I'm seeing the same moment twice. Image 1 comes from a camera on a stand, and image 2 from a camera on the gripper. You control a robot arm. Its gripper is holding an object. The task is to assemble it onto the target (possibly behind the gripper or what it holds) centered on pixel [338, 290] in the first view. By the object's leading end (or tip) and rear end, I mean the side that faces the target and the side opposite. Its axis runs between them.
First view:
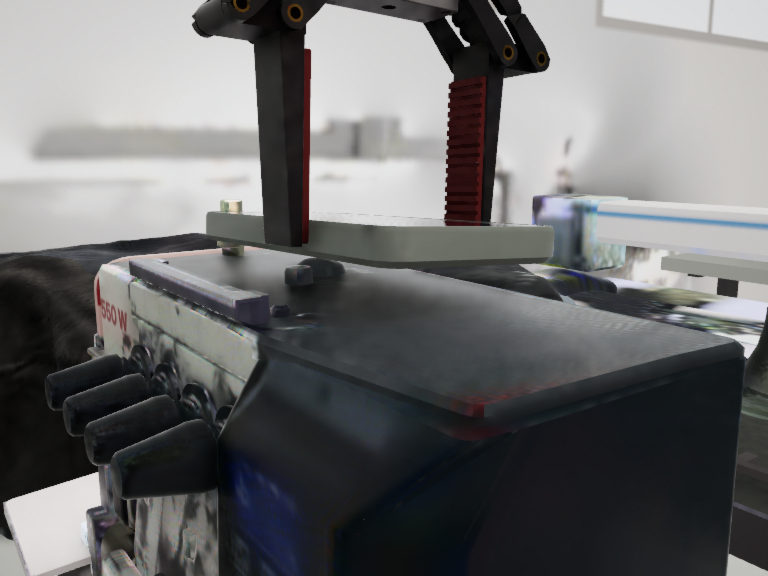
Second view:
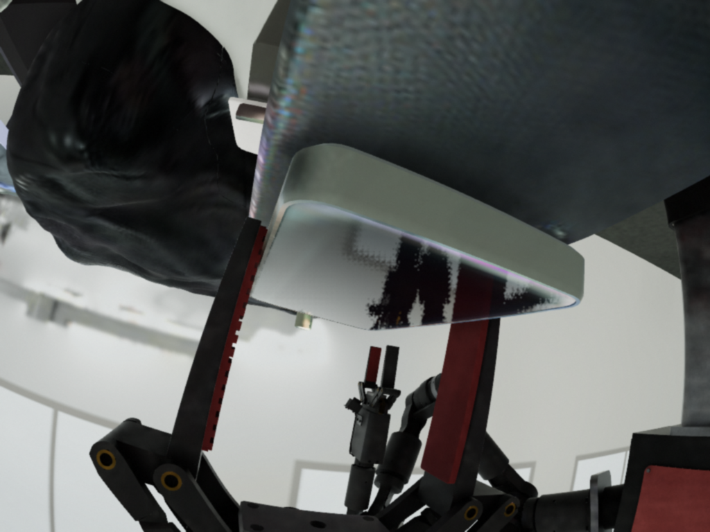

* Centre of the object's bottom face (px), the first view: (356, 249)
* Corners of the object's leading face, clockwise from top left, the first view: (202, 239), (339, 237), (559, 263), (386, 270)
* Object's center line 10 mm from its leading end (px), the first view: (357, 226)
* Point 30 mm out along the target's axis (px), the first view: (337, 220)
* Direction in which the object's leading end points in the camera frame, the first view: [-0.03, 0.99, 0.12]
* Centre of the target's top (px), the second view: (394, 236)
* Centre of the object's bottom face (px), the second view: (360, 269)
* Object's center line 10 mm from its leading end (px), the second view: (355, 293)
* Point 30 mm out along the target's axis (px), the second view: (385, 306)
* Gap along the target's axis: 16 mm
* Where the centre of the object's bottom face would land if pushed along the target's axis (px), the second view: (366, 232)
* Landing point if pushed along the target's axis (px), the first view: (357, 286)

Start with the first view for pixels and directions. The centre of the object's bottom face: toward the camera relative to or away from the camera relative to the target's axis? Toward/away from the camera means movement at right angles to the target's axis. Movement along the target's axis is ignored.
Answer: Away

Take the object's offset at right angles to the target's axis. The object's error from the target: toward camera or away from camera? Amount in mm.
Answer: Away from camera, 9 mm.

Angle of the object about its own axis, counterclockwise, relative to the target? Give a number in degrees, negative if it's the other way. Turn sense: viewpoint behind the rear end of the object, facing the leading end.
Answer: -0.6

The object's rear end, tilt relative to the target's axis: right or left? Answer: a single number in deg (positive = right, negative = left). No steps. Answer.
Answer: 2.0

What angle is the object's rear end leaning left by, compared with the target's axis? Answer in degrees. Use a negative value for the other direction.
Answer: -2.0

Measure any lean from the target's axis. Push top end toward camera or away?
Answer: toward
